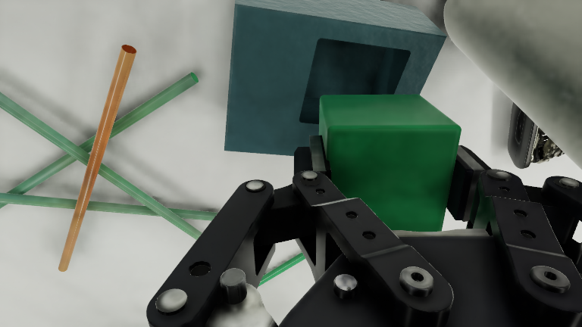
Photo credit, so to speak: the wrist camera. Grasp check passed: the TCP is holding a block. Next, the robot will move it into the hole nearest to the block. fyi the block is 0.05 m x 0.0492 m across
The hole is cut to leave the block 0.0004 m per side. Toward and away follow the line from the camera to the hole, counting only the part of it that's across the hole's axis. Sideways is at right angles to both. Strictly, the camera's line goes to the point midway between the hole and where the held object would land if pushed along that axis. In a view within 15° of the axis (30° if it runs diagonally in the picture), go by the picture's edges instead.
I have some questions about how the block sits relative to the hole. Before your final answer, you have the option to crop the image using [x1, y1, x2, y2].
[220, 0, 530, 310]
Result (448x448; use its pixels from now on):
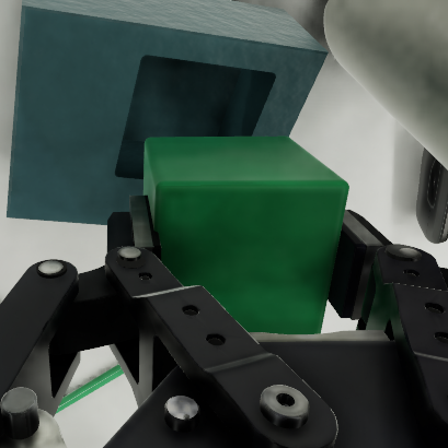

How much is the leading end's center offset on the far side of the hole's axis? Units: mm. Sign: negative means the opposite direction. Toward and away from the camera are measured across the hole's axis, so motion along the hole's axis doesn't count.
14.7

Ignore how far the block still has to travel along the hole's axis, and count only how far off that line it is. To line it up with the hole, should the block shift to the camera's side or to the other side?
the camera's side

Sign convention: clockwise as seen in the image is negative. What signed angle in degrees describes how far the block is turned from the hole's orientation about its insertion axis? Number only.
10

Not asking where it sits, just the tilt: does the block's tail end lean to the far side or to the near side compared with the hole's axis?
Near side

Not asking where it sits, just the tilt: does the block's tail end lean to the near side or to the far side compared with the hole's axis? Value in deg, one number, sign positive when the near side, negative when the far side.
18
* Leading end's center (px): (211, 204)
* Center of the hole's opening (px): (190, 128)
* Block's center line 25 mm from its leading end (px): (225, 232)
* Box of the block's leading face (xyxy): [141, 134, 289, 265]
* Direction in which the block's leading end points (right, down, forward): [0.01, -0.42, 0.91]
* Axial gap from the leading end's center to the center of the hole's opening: 28.1 mm
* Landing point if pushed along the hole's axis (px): (194, 160)
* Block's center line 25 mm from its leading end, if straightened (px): (230, 251)
